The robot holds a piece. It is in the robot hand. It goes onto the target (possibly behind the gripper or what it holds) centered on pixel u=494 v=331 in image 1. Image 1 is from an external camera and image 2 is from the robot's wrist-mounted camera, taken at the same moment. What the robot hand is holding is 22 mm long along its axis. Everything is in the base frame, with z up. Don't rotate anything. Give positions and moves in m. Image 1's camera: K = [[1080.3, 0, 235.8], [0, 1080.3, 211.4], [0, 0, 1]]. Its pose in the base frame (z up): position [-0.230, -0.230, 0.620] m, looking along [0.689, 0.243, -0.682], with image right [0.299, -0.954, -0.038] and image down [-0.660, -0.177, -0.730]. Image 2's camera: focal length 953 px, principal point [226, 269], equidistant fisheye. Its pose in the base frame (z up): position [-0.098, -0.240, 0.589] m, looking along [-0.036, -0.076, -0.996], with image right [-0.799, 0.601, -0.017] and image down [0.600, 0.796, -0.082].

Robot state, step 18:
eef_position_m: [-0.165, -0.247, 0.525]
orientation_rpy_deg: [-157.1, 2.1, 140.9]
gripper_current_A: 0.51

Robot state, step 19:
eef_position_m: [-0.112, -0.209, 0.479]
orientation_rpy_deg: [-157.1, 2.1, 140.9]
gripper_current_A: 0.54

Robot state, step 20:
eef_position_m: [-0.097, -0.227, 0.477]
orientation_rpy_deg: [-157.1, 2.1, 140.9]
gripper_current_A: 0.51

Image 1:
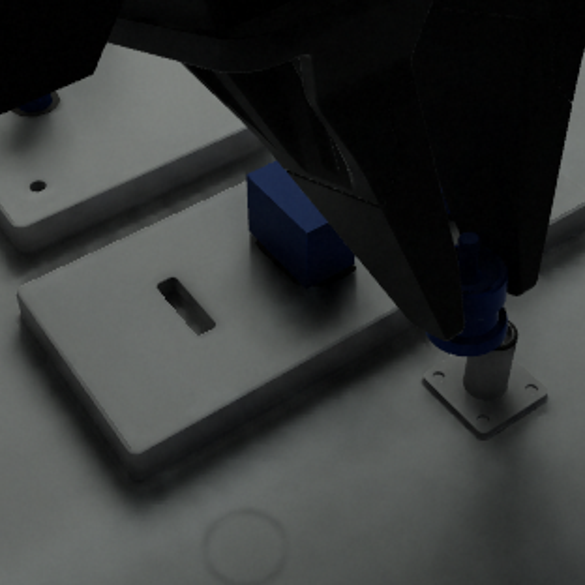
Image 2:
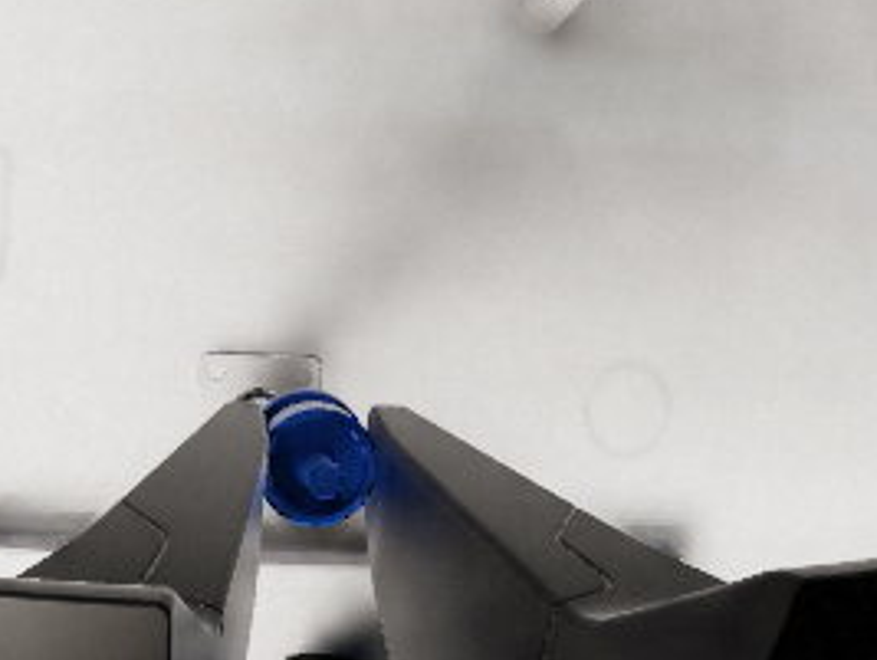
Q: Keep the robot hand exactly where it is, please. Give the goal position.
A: [-0.097, -0.227, 0.477]
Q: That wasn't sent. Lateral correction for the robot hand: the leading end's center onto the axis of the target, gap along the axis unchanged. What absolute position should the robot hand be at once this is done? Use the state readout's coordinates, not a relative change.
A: [-0.094, -0.232, 0.477]
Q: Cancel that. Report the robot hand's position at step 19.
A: [-0.112, -0.209, 0.479]
